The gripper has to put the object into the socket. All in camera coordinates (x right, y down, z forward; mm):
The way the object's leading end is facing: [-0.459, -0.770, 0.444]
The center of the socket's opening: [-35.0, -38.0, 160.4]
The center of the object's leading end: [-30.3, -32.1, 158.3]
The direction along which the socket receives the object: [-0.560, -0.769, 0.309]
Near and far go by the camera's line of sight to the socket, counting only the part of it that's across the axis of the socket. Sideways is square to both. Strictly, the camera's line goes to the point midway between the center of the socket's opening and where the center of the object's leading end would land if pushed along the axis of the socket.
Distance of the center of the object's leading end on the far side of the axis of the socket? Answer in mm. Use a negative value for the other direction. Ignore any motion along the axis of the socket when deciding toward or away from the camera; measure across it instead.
0.3
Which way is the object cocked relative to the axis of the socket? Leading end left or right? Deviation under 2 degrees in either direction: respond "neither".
right
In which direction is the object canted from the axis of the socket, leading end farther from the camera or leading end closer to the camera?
farther
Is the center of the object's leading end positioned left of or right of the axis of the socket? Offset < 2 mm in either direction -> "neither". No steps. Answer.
neither
